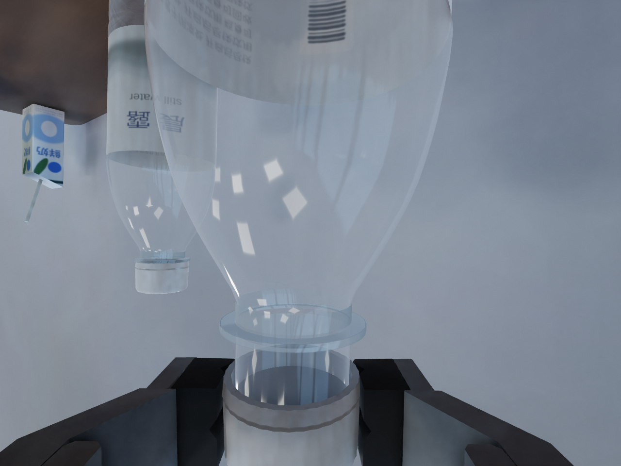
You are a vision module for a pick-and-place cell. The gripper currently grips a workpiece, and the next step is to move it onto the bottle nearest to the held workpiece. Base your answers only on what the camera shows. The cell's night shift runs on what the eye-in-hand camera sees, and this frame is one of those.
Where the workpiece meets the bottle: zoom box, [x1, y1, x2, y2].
[120, 166, 420, 466]
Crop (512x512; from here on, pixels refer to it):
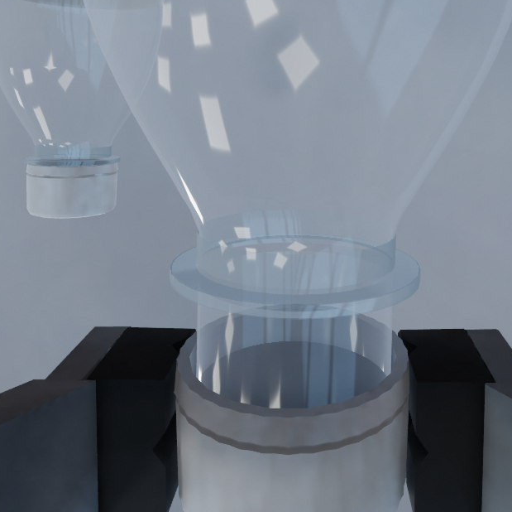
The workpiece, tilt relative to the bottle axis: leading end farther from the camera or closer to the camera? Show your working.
Leading end at (293, 348)
10 mm back along its center line: (293, 420)
If it were straight, that would be at (292, 422)
The difference has a component of 1.7 px farther from the camera
At about 4.22 px/mm, that's 1.7 / 4.22 = 0.4 mm
Its back end leans asin(0.4 / 10) = 2° that way, so its leading end points closer to the camera
Answer: Closer
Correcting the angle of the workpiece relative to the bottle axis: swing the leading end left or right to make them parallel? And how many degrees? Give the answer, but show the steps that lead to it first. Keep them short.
Leading end at (293, 348)
10 mm back along its center line: (293, 420)
If it were straight, that would be at (292, 422)
The difference has a component of 1.1 px right
At about 7.35 px/mm, that's 1.1 / 7.35 = 0.1 mm
Its back end leans asin(0.1 / 10) = 1° that way, so its leading end points left
Answer: 1° right
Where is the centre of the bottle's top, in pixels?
(296, 276)
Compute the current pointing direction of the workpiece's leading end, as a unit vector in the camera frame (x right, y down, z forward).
[0.01, -1.00, -0.05]
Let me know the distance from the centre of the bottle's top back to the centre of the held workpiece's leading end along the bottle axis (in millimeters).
9.9
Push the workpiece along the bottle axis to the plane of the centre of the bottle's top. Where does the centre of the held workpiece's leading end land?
(295, 276)
